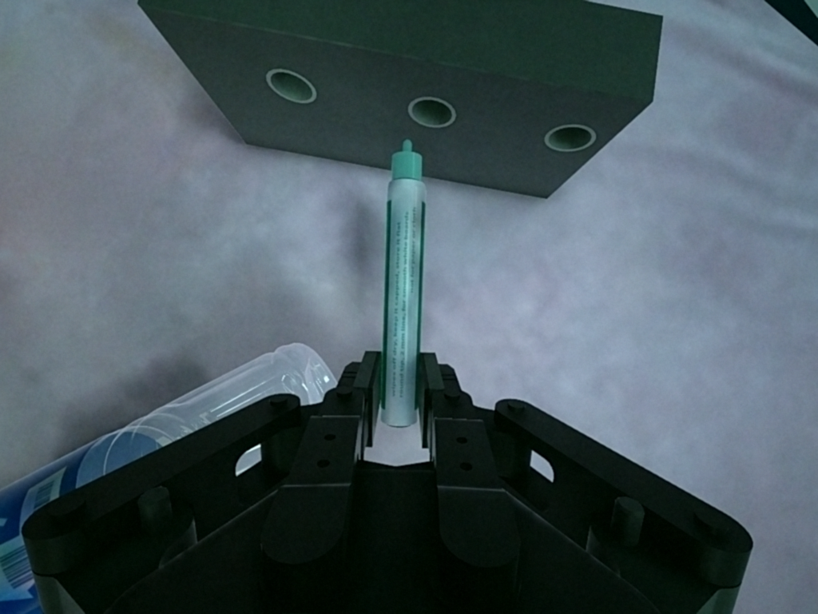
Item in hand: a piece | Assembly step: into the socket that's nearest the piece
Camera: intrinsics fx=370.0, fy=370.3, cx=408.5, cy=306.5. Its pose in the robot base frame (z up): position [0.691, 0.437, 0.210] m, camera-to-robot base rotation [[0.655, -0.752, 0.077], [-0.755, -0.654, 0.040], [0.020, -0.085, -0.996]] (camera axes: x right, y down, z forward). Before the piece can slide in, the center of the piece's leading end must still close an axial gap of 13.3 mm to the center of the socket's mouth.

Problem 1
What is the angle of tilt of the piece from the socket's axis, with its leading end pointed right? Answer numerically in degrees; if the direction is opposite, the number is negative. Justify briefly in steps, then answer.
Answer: Leading end at [407, 139]
50 mm back along its center line: [403, 259]
If it were straight, that would be at [386, 256]
The difference has a component of 17.3 px right
At about 2.43 px/mm, that's 17.3 / 2.43 = 7.1 mm
Its rear end leans asin(7.1 / 50) = 8° that way, so its leading end points left
So: -8
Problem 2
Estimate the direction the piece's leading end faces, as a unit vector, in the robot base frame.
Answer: [0.77, 0.63, 0.10]
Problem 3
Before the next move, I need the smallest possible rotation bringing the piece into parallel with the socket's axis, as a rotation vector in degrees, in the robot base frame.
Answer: [-3, 5, -8]
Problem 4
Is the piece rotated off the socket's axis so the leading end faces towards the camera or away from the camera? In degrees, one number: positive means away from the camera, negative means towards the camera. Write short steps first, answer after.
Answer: Leading end at [407, 139]
50 mm back along its center line: [403, 259]
If it were straight, that would be at [386, 256]
The difference has a component of 2.3 px away from the camera
At about 0.51 px/mm, that's 2.3 / 0.51 = 4.5 mm
Its rear end leans asin(4.5 / 50) = 5° that way, so its leading end points towards the camera
So: -5
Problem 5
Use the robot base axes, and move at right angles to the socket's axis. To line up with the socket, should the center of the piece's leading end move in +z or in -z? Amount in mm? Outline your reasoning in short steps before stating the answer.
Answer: Move right ≈ 8.0 mm, along [0.52, -0.85, -0.05]
Move away from the camera ≈ -0.5 mm, along [-0.03, 0.04, -1.00]
z: 8.0 × -0.05 + -0.5 × -1.0 = 0.1 mm
So: 0.1 mm +z
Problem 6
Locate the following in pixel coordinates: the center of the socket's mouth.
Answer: [431, 113]
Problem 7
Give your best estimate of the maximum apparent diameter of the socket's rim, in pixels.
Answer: 41
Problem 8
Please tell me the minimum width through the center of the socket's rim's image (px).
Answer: 25
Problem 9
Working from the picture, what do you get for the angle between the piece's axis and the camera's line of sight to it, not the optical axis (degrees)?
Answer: 66
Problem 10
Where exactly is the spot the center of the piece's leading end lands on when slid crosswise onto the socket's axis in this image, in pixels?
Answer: [426, 143]
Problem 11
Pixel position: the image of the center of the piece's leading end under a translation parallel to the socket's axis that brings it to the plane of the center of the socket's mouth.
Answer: [412, 109]
